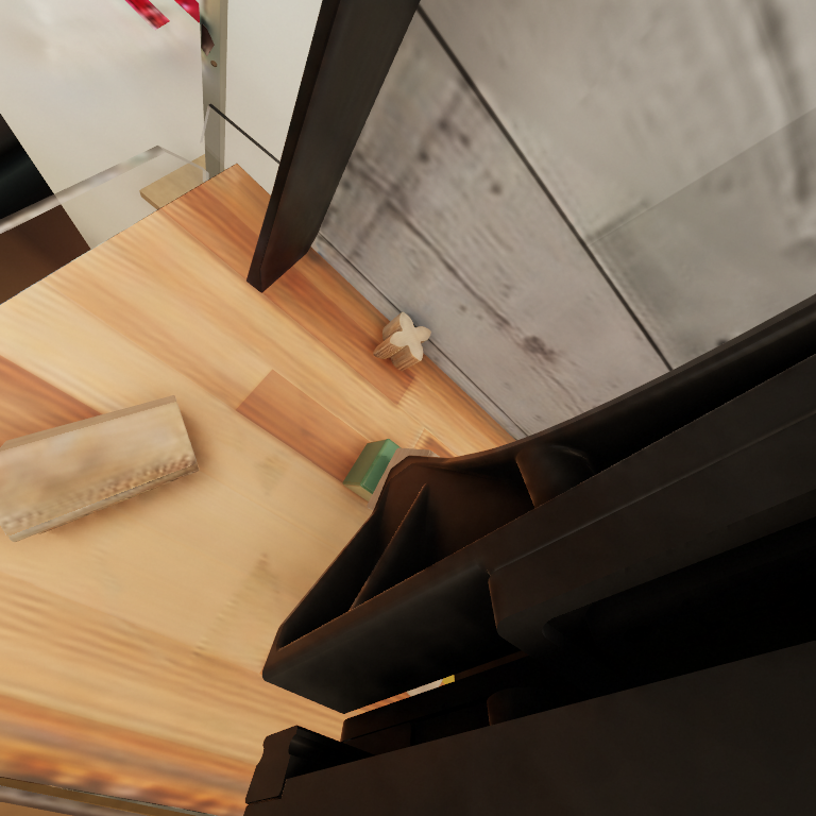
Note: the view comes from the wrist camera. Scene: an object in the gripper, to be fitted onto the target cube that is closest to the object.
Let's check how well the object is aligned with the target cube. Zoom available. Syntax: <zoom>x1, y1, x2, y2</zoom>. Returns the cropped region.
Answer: <zoom>290, 400, 490, 600</zoom>
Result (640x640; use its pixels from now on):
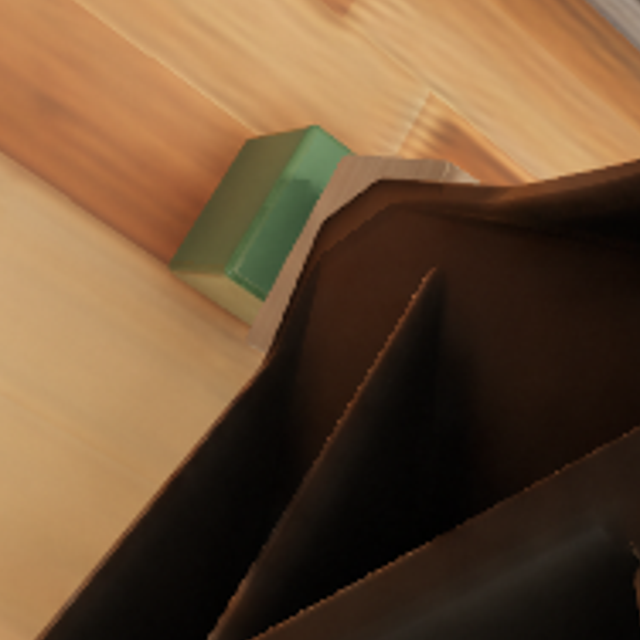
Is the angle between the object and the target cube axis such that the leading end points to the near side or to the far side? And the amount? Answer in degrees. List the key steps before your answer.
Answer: Leading end at (374, 291)
10 mm back along its center line: (409, 303)
If it were straight, that would be at (412, 295)
The difference has a component of 2.7 px to the near side
At about 6.17 px/mm, that's 2.7 / 6.17 = 0.4 mm
Its tail end leans asin(0.4 / 10) = 2° that way, so its leading end points to the far side
Answer: far side, 2°
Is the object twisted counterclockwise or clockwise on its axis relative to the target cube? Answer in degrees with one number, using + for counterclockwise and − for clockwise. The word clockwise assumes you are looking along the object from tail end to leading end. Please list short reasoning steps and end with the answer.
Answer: Across its leading end, its midline runs from (327, 387) to (419, 202)
Matched to the target cube, that would run from (321, 383) to (425, 205)
So it's rolled about 4° counterclockwise
Answer: 4
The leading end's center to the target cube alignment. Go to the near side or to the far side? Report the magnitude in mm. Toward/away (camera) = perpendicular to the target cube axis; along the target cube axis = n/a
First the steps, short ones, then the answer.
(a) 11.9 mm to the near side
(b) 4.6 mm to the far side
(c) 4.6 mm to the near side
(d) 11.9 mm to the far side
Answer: Leading end at (374, 291), target cube at (336, 240)
Gap along the axis ≈ 21.1 mm
Pushed straight on, it lands at (308, 284)
Its miss has a component of 24.8 px to the near side
Scale that way ≈ 5.37 px/mm
Offset = 24.8 / 5.37 = 4.6 mm
Answer: b
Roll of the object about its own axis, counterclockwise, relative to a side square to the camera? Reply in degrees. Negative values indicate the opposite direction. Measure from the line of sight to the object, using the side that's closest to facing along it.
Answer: -10
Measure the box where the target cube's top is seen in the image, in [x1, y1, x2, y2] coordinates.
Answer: [223, 119, 435, 365]
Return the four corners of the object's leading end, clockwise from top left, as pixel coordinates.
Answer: (342, 152), (490, 248), (406, 429), (241, 341)
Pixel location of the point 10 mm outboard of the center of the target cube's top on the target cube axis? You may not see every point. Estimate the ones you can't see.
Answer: (366, 241)
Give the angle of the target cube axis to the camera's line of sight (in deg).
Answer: 29°
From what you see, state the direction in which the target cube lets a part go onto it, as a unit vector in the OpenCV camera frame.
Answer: [-0.51, 0.17, 0.84]
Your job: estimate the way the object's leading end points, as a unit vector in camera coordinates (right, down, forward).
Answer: [-0.47, 0.08, 0.88]
